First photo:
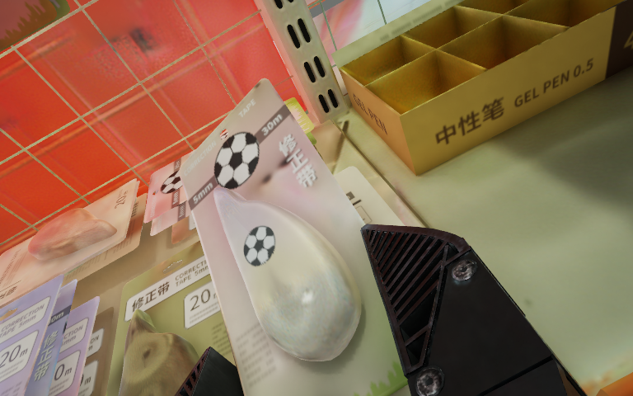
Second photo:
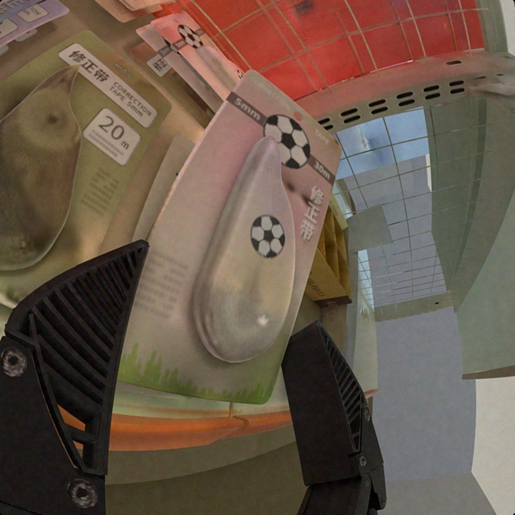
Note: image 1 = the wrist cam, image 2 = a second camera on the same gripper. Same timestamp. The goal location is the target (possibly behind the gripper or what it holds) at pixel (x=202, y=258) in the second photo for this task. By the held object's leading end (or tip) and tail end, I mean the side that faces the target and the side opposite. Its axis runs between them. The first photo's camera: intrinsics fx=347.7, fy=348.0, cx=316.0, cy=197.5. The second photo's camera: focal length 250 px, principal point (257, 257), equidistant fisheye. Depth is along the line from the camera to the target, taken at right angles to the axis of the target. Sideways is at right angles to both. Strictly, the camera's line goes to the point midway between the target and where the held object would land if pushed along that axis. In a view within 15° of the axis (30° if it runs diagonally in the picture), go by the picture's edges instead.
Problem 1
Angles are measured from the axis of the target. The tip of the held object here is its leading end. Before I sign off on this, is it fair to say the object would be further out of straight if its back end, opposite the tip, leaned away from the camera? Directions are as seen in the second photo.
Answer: No
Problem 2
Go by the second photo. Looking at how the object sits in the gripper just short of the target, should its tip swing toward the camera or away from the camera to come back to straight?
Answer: Its tip should swing 24.7° toward the camera.
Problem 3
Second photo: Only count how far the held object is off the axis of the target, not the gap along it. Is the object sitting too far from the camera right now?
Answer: No
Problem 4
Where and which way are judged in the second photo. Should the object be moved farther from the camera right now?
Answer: Yes
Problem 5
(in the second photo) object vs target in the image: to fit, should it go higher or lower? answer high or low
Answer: low
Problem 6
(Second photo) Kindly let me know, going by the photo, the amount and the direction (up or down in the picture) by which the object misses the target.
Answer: Up, 11.3 mm
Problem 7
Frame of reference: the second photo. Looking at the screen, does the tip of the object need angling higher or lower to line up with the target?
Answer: Lower
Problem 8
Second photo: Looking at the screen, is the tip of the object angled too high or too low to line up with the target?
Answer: Too high
